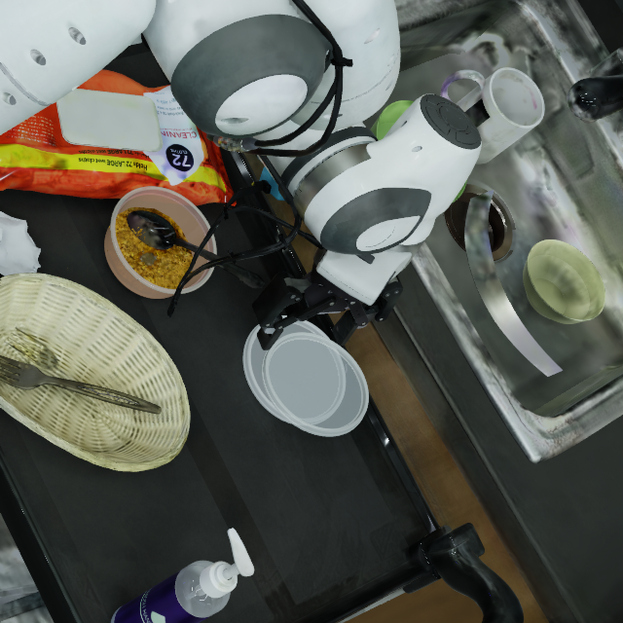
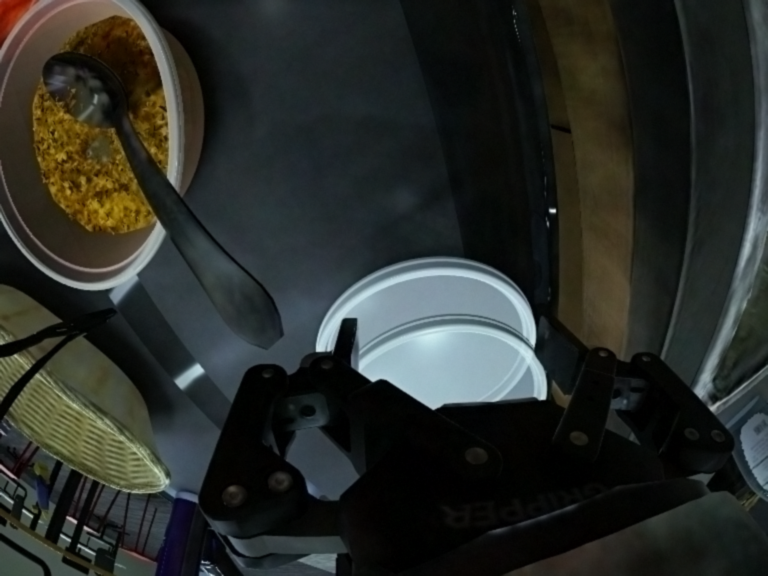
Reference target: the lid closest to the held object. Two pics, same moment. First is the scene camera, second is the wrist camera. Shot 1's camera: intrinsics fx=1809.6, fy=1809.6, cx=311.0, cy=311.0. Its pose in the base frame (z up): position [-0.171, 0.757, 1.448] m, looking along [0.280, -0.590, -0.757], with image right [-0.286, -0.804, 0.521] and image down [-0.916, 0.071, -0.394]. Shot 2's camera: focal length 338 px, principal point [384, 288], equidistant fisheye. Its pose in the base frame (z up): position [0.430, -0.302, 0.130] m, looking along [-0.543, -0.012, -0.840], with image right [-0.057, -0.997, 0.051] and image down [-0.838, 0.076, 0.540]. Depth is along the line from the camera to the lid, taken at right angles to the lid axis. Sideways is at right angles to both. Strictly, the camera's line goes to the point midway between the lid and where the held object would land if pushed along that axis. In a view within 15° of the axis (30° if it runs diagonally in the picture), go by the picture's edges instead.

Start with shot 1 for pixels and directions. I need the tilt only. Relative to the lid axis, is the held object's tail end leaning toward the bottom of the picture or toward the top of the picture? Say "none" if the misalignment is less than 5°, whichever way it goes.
up

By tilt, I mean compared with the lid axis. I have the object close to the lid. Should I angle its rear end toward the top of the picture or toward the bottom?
Bottom

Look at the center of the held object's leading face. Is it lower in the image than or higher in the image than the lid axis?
lower

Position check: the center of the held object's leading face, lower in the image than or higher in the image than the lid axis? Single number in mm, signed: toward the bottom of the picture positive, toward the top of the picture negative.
24.1
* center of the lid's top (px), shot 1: [297, 368]
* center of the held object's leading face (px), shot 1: [314, 385]
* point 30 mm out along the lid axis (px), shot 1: [312, 357]
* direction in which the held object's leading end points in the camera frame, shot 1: [-0.45, 0.54, 0.71]
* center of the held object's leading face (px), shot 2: [441, 409]
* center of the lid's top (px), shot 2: [430, 366]
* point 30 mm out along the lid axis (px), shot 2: [440, 412]
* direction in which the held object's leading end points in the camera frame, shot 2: [-0.02, -0.40, 0.92]
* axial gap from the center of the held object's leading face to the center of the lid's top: 11.4 mm
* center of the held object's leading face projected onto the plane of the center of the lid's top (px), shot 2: [438, 394]
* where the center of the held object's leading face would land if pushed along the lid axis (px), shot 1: [308, 389]

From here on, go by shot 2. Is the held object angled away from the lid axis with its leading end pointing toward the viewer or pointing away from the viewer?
away

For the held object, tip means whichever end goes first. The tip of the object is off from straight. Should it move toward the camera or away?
toward

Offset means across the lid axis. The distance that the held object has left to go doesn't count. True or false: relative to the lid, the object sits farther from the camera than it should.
True

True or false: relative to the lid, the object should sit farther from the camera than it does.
False
